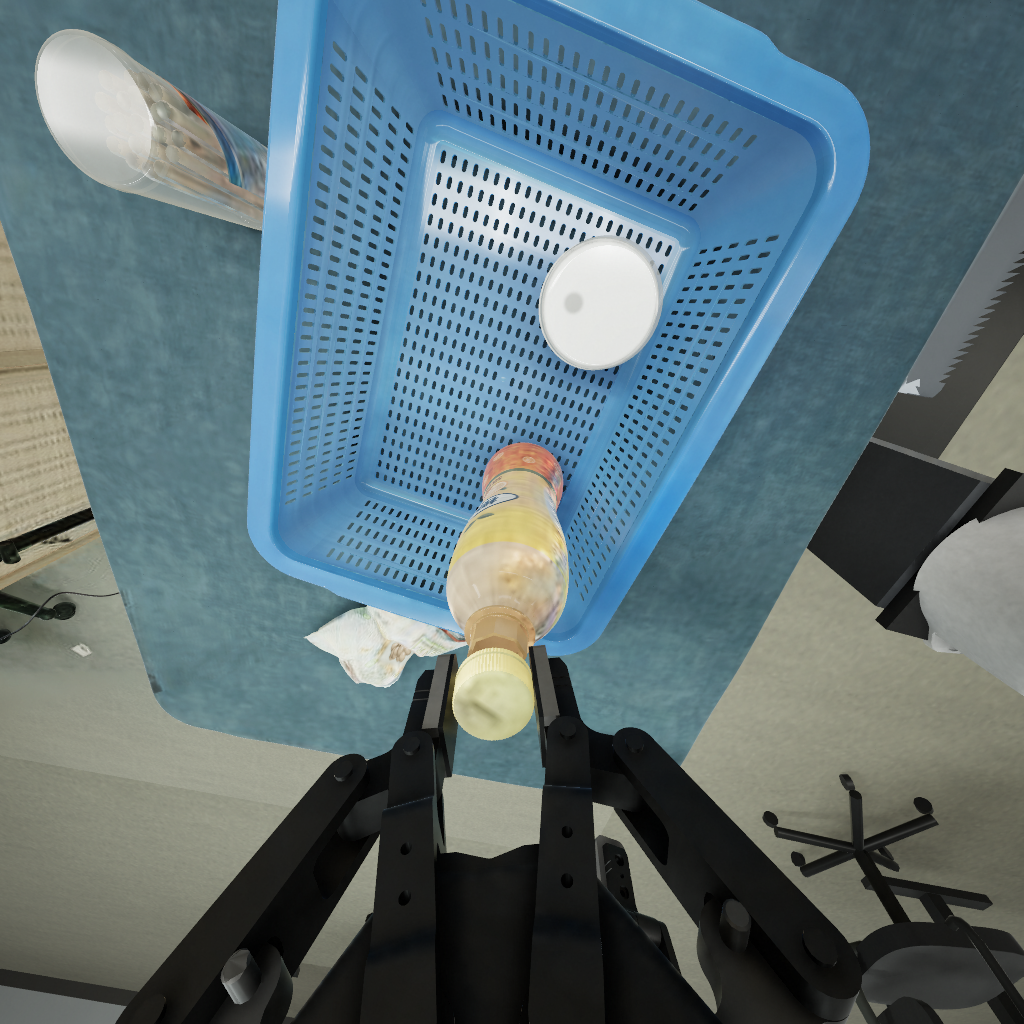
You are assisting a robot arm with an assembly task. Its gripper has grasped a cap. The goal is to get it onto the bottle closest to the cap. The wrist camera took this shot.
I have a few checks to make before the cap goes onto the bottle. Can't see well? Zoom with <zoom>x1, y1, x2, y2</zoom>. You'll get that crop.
<zoom>390, 580, 550, 740</zoom>
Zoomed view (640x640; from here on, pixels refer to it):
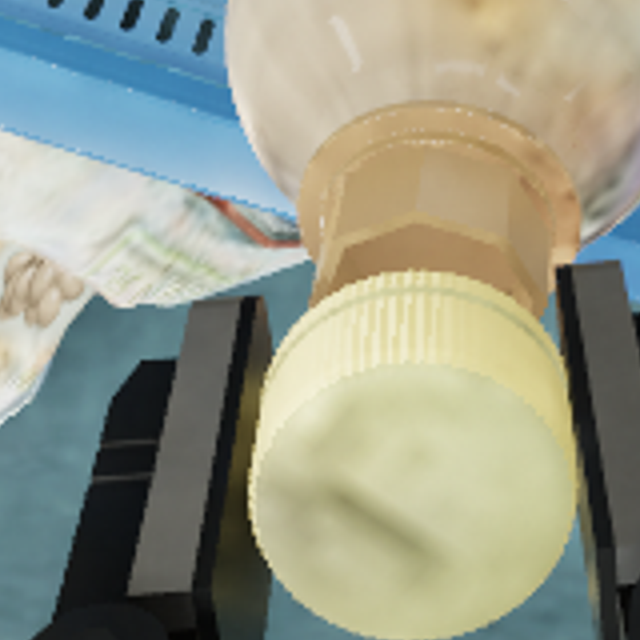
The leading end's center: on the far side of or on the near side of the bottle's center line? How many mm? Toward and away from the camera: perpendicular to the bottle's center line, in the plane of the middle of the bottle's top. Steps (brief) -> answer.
Leading end at (417, 410), bottle at (426, 304)
Gap along the axis ≈ 12.0 mm
Pushed straight on, it lands at (429, 317)
Its miss has a component of 12.5 px to the far side
Scale that way ≈ 7.12 px/mm
Offset = 12.5 / 7.12 = 1.8 mm
=> Far side, 1.8 mm
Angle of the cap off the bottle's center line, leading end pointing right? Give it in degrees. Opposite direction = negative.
-4
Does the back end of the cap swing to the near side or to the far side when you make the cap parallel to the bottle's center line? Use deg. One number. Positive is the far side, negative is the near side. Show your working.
If it were straight, the cap would be seen about 49° from end-on
It's seen about 35° from end-on
Its back end leans 49 - 35 = 14° to the near side, so its leading end points to the far side
=> 14
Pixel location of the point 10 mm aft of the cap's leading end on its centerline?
(416, 477)
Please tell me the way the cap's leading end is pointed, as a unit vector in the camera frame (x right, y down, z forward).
[-0.04, -0.20, 0.98]
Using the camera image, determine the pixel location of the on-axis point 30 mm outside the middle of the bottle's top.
(392, 563)
